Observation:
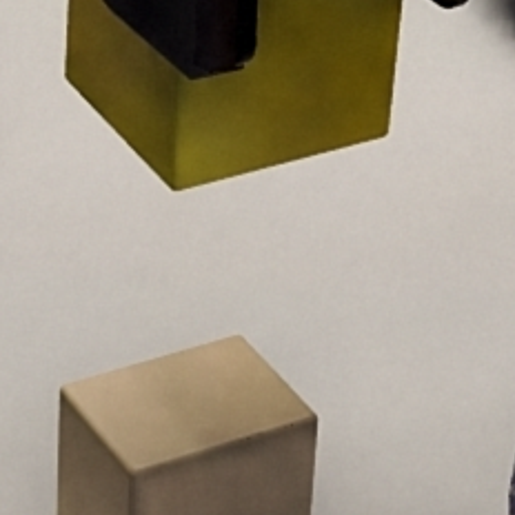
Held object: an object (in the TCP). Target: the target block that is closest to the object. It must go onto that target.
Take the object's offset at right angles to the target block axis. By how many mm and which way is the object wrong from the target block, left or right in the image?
4 mm right
